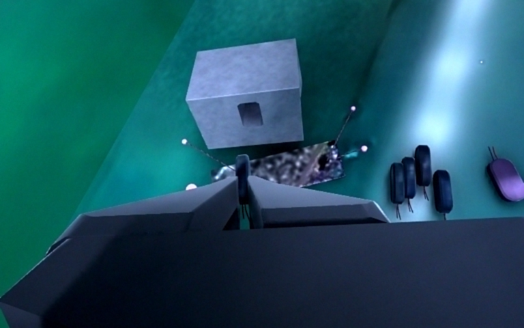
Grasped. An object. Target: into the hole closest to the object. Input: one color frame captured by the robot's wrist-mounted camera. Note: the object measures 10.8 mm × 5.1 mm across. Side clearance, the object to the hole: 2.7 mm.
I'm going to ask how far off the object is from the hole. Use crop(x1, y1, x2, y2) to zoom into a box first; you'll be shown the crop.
crop(160, 80, 350, 270)
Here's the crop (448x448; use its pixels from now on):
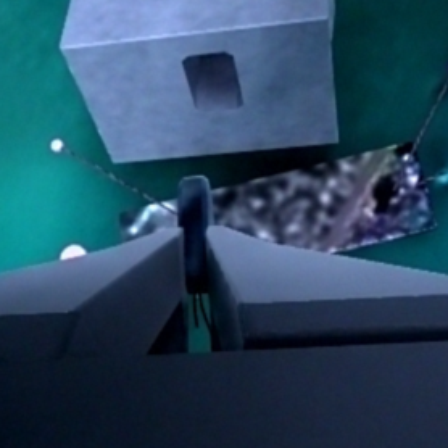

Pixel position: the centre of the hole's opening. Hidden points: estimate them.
(213, 83)

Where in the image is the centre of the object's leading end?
(195, 184)

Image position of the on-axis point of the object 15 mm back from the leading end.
(197, 254)

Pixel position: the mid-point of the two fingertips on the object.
(197, 263)

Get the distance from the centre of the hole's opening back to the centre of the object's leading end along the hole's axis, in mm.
27.2 mm

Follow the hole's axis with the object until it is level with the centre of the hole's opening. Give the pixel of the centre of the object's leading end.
(203, 79)

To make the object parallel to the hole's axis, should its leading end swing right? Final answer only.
Yes

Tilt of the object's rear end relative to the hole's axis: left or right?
Right

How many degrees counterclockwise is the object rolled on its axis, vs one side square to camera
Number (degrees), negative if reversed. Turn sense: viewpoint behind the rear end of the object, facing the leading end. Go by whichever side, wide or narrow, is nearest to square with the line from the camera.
8

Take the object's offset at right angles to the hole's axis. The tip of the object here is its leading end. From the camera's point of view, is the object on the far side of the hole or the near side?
The near side

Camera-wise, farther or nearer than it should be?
Nearer

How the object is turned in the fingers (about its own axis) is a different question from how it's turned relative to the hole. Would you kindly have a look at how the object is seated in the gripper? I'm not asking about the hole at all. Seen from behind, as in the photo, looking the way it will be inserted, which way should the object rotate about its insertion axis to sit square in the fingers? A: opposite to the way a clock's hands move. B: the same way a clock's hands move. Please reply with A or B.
B

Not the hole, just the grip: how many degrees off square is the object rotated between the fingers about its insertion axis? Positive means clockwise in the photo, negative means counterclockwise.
-6°
